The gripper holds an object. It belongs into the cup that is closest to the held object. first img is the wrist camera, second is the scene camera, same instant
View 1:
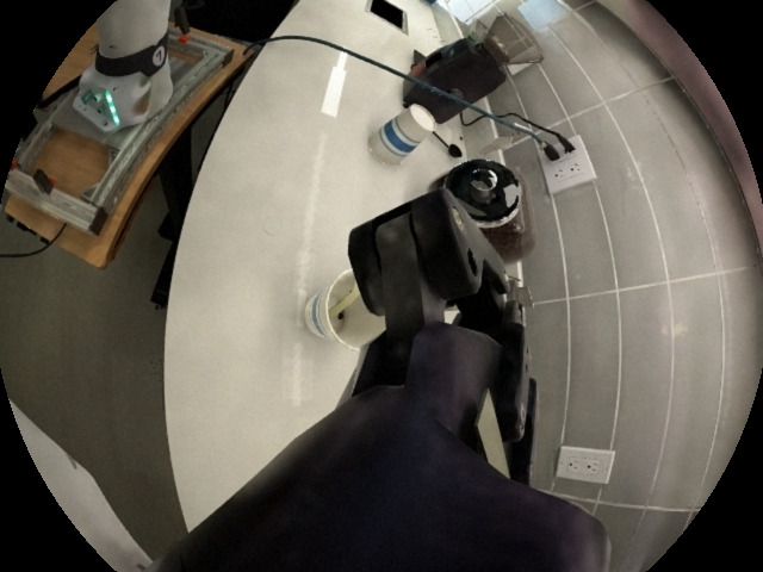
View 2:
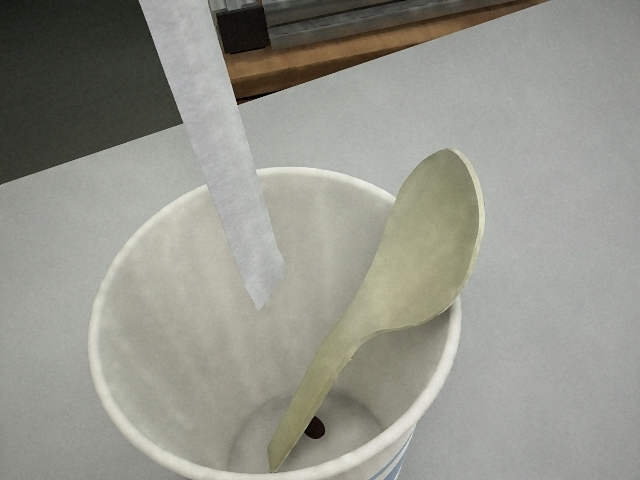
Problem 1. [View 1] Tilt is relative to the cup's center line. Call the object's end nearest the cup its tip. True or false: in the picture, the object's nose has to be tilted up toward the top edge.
False

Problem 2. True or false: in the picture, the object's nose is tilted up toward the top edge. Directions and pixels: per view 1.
True

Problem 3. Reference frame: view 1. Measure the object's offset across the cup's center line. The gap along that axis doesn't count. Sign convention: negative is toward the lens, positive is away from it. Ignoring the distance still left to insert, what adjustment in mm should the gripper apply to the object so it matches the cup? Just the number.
0.8

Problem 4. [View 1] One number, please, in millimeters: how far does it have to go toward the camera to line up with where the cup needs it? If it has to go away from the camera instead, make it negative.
-0.8 mm

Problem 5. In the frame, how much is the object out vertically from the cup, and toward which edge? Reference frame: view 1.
1.1 mm, toward the top edge
